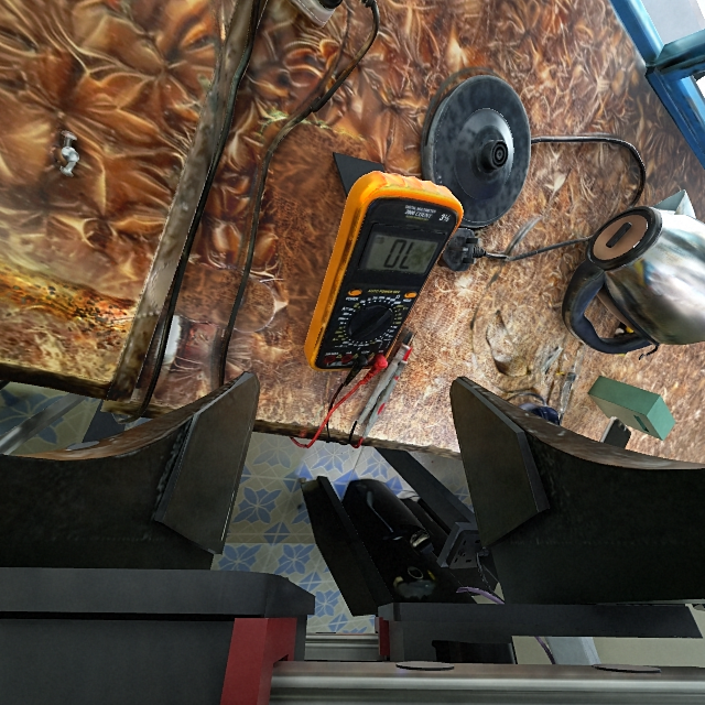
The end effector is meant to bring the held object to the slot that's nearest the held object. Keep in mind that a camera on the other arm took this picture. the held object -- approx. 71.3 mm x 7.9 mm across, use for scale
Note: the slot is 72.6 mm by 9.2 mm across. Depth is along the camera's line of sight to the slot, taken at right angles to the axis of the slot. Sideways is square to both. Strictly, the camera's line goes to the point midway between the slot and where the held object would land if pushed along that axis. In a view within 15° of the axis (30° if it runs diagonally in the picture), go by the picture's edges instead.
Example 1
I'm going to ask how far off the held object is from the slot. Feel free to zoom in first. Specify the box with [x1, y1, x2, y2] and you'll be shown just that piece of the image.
[570, 380, 690, 500]
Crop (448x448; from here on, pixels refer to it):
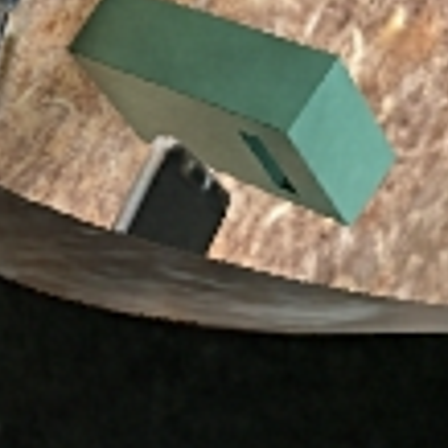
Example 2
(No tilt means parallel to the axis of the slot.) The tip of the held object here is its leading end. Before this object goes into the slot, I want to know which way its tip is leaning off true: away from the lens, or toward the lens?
Away from the lens
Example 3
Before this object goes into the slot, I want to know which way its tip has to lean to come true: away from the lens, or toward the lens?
Toward the lens
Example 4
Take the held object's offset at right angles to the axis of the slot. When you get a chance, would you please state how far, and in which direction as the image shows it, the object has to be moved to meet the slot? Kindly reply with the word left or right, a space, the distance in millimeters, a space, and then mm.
right 22.2 mm
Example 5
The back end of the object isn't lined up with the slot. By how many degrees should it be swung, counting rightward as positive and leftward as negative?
-6°
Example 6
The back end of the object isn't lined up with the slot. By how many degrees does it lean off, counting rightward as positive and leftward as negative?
+6°
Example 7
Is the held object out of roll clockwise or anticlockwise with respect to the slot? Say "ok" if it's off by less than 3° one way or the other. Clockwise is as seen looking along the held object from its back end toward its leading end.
anticlockwise
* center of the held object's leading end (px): (197, 163)
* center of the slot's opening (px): (268, 163)
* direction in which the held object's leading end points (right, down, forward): [0.52, -0.85, 0.11]
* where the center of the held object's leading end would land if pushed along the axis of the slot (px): (219, 131)
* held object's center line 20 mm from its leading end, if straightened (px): (174, 198)
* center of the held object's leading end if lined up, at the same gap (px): (247, 196)
